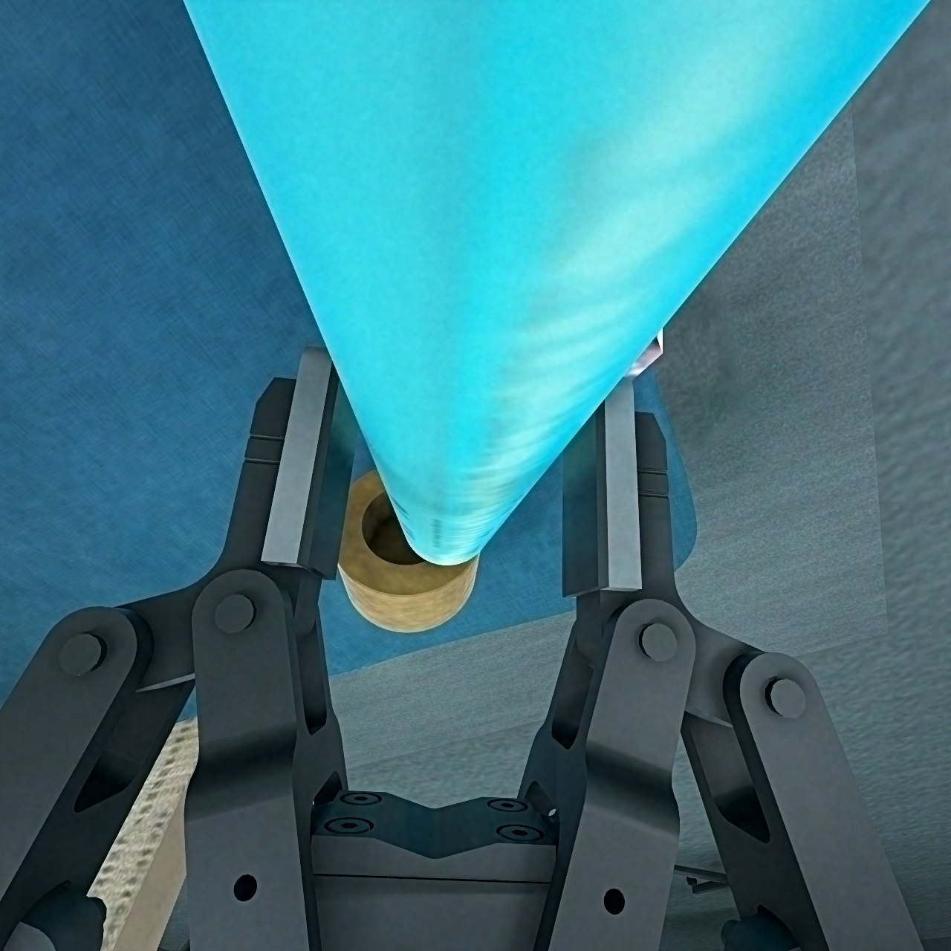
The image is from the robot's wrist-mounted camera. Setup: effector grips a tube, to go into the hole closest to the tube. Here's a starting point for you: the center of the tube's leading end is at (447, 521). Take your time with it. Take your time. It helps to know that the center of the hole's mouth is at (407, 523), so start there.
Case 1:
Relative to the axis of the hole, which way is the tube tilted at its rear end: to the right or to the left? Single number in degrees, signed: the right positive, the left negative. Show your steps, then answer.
Leading end at (447, 521)
50 mm back along its center line: (450, 499)
If it were straight, that would be at (451, 458)
The difference has a component of 1.6 px to the left
At about 2.59 px/mm, that's 1.6 / 2.59 = 0.6 mm
Its rear end leans asin(0.6 / 50) = 1° that way, so its leading end points to the right
So: -1
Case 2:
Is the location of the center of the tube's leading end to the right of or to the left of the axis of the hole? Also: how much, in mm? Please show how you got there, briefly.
Leading end at (447, 521), hole at (407, 523)
Gap along the axis ≈ 11.3 mm
Pushed straight in, it lands at (446, 532)
Its miss has a component of 38.9 px to the right
Scale that way ≈ 2.04 px/mm
Offset = 38.9 / 2.04 = 19.1 mm
So: Right, 19.1 mm
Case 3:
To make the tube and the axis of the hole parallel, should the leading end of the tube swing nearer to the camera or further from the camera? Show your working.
If it were straight, the tube would be seen about 29° from end-on
It's seen about 9° from end-on
Its rear end leans 29 - 9 = 20° nearer to the camera, so its leading end points further from the camera
So: Nearer
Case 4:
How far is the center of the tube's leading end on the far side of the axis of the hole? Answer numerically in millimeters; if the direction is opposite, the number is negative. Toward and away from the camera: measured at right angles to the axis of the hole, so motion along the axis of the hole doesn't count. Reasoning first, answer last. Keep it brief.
Leading end at (447, 521), hole at (407, 523)
Gap along the axis ≈ 11.3 mm
Pushed straight in, it lands at (446, 532)
Its miss has a component of 9.8 px nearer to the camera
Scale that way ≈ 1.79 px/mm
Offset = 9.8 / 1.79 = 5.5 mm
So: -5.5
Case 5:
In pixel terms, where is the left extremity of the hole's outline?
(361, 523)
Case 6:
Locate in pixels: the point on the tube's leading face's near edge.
(448, 565)
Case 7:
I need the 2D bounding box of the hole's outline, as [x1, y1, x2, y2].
[361, 485, 452, 565]
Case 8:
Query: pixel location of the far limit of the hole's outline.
(408, 485)
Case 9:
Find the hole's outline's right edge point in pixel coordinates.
(452, 522)
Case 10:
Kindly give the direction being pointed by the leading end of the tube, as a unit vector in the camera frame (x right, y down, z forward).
[-0.08, 0.25, 0.97]
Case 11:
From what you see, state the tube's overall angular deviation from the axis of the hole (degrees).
20 degrees
